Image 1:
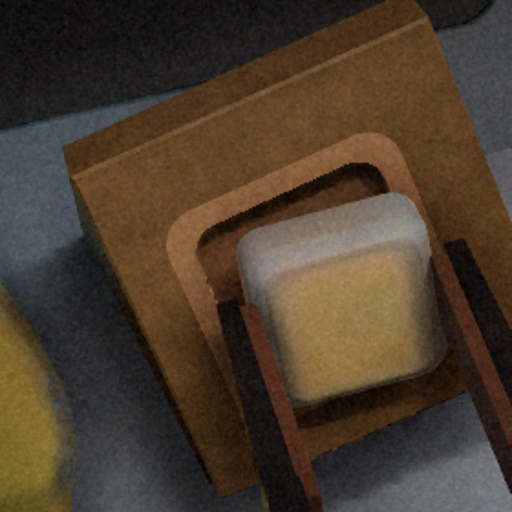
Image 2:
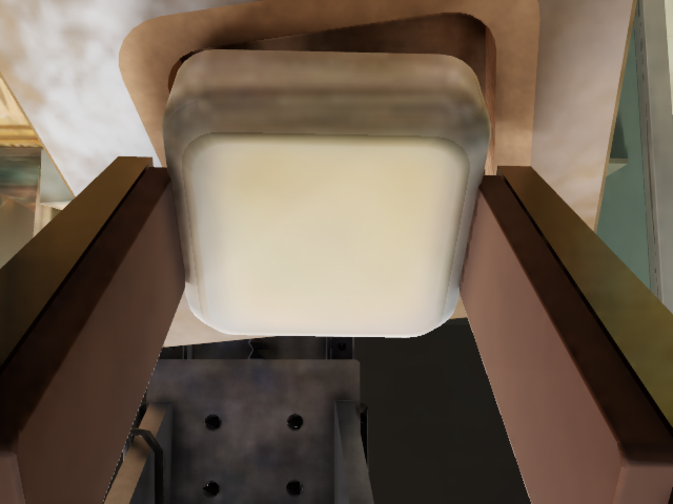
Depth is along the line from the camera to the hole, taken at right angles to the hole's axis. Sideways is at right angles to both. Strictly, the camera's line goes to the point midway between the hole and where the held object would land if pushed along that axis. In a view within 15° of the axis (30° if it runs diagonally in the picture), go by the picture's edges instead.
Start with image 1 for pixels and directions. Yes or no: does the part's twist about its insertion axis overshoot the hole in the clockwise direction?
Yes
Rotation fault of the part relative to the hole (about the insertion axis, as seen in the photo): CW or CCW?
CW
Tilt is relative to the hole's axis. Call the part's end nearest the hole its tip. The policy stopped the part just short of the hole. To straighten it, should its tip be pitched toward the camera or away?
Its tip should be pitched away from the camera.
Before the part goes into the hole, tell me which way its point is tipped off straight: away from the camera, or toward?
Toward
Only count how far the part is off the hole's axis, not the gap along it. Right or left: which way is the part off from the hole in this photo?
It's off to the right.
